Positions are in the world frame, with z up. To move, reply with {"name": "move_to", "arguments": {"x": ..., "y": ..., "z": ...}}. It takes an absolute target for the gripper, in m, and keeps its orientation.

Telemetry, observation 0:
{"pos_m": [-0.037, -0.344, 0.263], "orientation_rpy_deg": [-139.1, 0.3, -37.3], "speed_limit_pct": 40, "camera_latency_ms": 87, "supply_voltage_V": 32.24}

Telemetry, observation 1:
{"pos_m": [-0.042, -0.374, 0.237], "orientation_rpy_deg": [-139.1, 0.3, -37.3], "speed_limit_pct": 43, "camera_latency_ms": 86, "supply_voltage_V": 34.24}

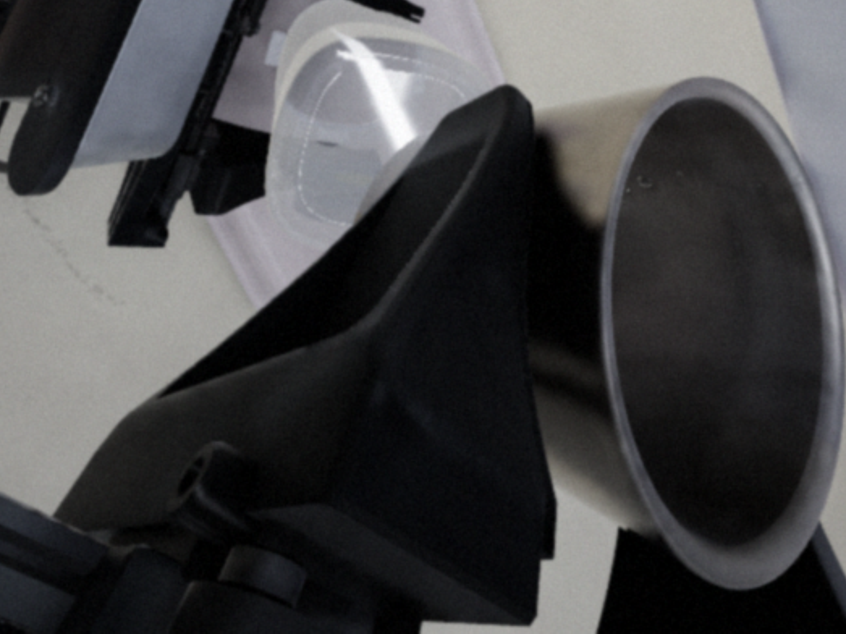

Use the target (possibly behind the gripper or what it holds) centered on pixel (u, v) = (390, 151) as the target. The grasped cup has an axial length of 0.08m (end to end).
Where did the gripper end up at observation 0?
[-0.037, -0.344, 0.263]
